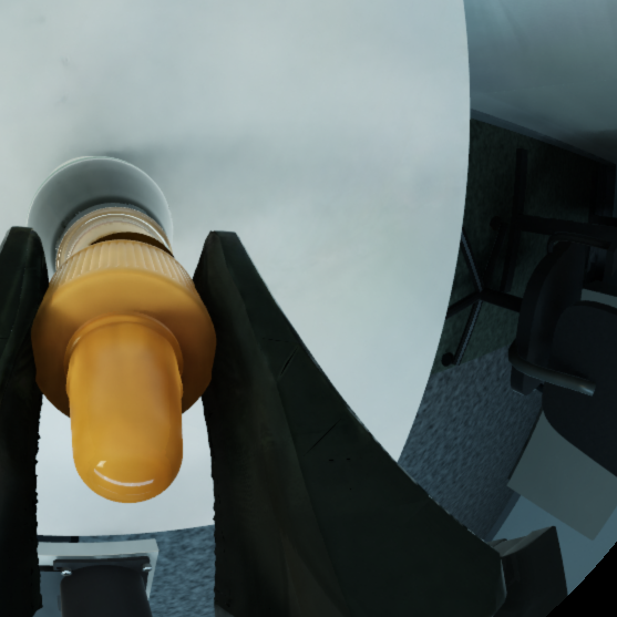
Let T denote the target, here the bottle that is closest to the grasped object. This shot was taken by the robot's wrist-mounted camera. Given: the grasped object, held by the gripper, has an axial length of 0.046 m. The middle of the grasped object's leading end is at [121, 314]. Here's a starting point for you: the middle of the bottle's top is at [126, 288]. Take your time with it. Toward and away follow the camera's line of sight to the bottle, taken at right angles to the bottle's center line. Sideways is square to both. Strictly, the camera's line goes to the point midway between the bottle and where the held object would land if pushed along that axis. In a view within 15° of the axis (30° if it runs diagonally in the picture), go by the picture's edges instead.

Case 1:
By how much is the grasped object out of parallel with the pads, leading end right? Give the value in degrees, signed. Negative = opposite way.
1

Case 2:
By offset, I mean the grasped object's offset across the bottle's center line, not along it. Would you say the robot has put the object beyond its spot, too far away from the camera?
Yes

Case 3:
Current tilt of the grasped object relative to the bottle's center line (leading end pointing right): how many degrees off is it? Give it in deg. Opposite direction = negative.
7

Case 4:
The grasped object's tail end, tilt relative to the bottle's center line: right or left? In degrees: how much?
Left, 7°

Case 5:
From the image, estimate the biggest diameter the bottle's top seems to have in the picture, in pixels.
114 px

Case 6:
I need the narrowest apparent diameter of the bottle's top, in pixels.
106 px

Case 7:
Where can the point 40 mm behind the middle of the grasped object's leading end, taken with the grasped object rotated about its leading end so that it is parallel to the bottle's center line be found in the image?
[172, 442]

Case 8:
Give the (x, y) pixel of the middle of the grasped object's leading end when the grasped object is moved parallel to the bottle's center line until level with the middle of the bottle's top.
[115, 298]
